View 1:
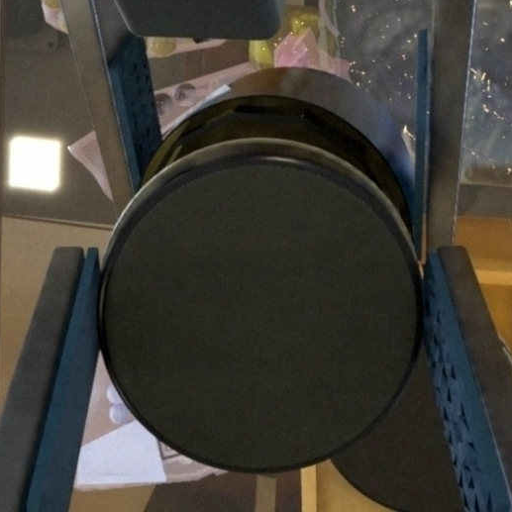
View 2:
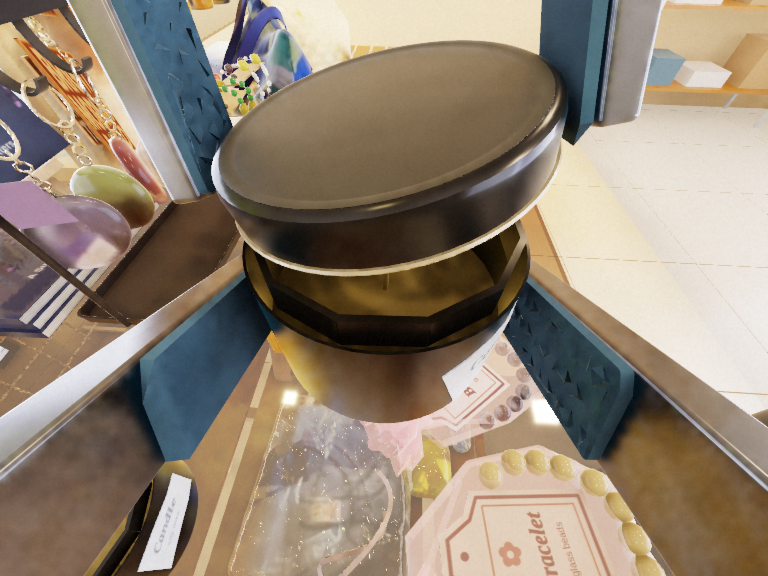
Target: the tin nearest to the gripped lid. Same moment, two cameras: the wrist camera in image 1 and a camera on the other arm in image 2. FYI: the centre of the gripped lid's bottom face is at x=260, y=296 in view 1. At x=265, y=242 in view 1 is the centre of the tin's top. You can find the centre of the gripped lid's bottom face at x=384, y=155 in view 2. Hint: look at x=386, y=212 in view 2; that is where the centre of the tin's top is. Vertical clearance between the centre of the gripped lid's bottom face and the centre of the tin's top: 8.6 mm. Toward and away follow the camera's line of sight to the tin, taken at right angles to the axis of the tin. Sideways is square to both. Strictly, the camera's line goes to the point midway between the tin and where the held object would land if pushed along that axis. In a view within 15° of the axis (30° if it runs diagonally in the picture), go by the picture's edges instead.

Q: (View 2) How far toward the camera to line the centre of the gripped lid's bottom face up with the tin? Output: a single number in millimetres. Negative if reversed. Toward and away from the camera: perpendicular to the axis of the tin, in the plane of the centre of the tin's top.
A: 8

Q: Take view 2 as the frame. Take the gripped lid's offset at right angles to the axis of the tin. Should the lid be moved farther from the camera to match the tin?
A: No

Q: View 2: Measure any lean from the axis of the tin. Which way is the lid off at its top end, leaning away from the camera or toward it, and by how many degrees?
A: Toward the camera, 2°

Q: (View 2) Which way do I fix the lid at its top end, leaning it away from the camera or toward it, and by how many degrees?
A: Away from the camera, 2°
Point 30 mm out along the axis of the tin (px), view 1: x=234, y=304
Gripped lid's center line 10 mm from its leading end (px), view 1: x=261, y=317
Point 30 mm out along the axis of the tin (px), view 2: x=389, y=40
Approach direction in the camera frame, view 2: [-0.01, 0.64, 0.77]
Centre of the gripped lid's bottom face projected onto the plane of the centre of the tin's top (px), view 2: x=384, y=191
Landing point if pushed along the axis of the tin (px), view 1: x=267, y=278

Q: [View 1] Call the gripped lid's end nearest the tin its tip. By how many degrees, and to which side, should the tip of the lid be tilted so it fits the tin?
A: 11° to the right

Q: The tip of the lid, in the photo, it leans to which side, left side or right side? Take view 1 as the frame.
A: left
